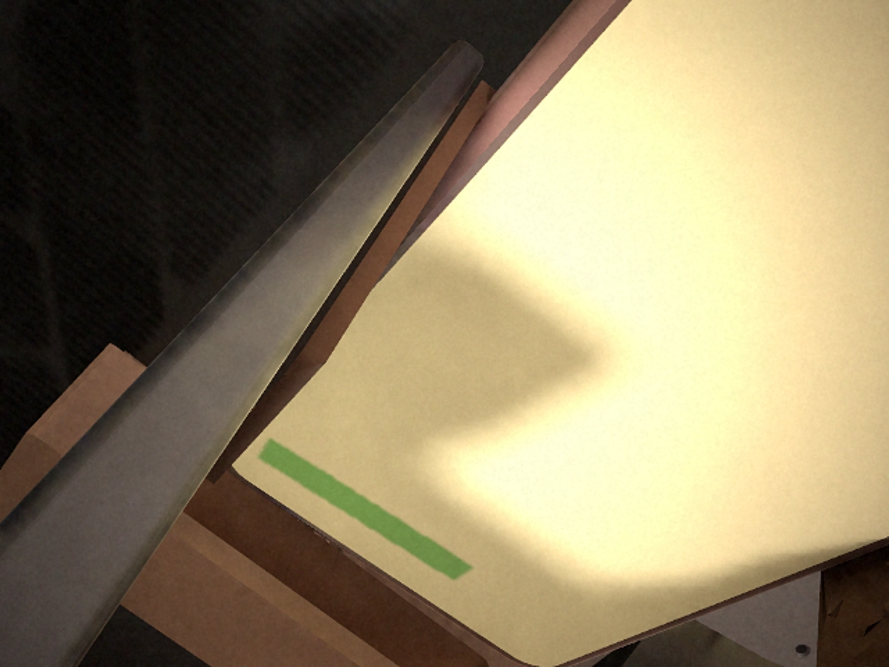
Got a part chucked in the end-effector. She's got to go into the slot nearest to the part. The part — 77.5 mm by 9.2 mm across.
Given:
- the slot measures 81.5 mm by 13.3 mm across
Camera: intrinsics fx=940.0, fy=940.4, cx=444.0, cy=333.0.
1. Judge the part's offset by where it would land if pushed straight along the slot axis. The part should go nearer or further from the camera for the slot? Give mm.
Nearer, 5.4 mm.

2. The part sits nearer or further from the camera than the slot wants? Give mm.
Further, 5.4 mm.

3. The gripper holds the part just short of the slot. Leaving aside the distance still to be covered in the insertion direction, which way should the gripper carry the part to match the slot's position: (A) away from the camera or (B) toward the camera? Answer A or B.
B

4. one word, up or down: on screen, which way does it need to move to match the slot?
up

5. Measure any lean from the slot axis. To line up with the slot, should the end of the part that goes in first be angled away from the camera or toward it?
toward

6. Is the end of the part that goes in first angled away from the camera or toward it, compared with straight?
away
